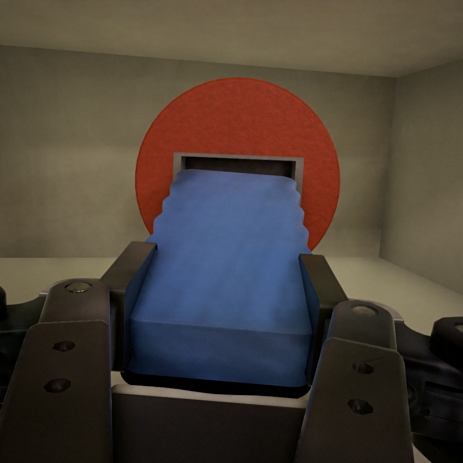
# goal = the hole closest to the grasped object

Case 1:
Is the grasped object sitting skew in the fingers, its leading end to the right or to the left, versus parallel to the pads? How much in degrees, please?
0.8° right

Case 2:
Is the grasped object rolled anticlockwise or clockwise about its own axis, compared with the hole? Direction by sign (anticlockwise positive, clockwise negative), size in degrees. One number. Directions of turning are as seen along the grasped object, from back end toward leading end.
-1.9

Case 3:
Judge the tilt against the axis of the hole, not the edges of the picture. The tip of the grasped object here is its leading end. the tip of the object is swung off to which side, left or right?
right

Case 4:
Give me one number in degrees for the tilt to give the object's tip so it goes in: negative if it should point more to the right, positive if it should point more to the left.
+1.5°

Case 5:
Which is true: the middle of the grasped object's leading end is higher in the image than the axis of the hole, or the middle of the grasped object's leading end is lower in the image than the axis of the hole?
lower

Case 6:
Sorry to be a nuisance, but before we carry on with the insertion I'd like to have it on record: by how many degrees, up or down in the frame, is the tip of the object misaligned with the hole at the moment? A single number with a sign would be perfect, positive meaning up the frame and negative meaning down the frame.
+17.6°

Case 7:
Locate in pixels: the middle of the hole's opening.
(236, 184)

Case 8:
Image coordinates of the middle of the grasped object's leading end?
(234, 194)

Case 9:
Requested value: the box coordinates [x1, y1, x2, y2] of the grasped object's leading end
[185, 167, 287, 220]

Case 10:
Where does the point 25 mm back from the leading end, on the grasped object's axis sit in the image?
(232, 218)

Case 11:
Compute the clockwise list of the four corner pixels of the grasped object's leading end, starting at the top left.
(186, 167), (287, 175), (281, 220), (185, 212)

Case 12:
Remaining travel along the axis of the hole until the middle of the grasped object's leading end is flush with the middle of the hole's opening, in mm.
Hard to tell when looking along the axis: roughly 0 to 20 mm. A look from the side would settle it.

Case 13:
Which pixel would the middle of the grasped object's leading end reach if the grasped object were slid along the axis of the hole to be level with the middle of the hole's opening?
(235, 193)

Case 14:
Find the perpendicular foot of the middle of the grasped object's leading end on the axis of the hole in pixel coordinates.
(236, 185)

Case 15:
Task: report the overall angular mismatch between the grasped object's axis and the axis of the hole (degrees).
17.6
